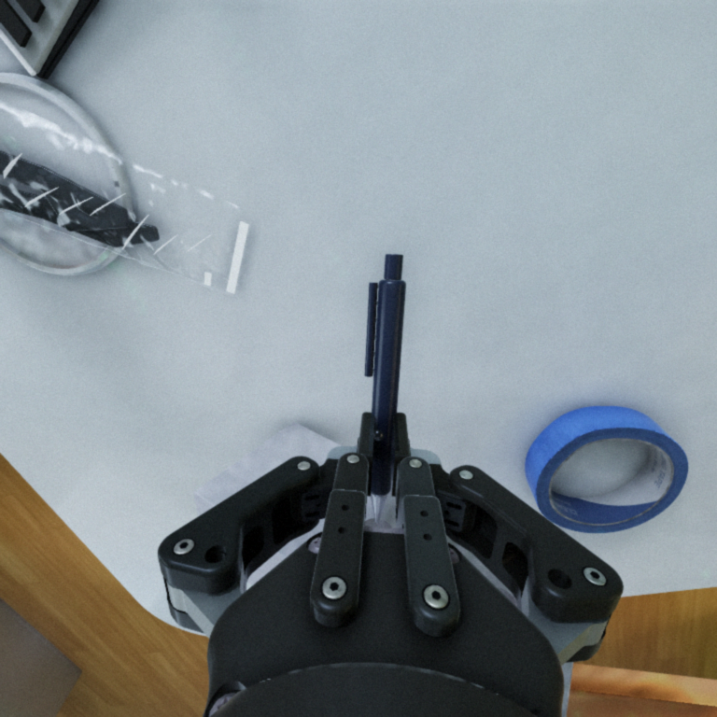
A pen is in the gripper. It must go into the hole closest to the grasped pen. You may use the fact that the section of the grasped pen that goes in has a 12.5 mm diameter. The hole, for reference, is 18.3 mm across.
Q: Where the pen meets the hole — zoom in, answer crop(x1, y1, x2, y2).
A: crop(310, 430, 440, 560)
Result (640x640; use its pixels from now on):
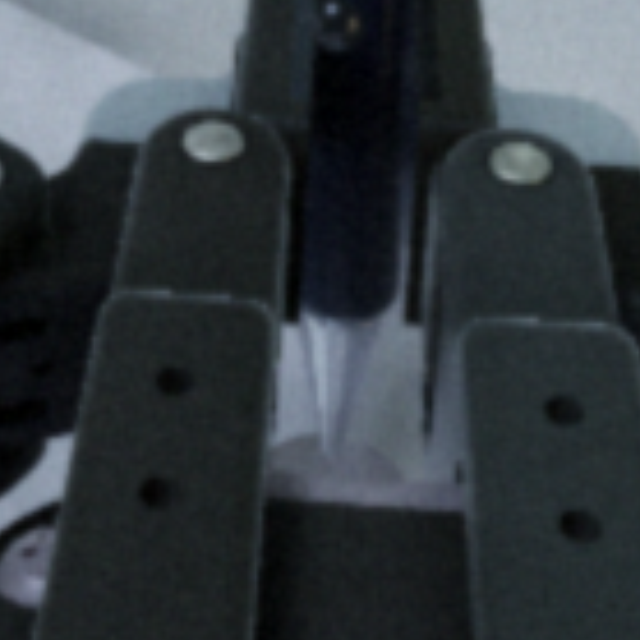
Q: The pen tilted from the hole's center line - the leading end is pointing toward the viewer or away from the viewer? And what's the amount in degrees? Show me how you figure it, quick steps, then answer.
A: Leading end at (331, 452)
50 mm back along its center line: (358, 27)
If it were straight, that would be at (377, 91)
The difference has a component of 69.6 px away from the viewer
At about 6.5 px/mm, that's 69.6 / 6.5 = 10.7 mm
Its tail end leans asin(10.7 / 50) = 12° that way, so its leading end points toward the viewer
Answer: Toward, 12 degrees
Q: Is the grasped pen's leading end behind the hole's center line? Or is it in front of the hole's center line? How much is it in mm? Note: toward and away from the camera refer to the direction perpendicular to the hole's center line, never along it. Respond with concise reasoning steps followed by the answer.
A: Leading end at (331, 452), hole at (330, 502)
Gap along the axis ≈ 4.3 mm
Pushed straight in, it lands at (327, 480)
Its miss has a component of 21.7 px away from the viewer
Scale that way ≈ 7.79 px/mm
Offset = 21.7 / 7.79 = 2.8 mm
Answer: Behind, 2.8 mm
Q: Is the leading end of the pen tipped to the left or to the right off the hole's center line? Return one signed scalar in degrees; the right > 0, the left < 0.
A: +3
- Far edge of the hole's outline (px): (339, 433)
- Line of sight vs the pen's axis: 53 degrees
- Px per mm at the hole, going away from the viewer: 7.9
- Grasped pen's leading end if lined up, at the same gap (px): (333, 475)
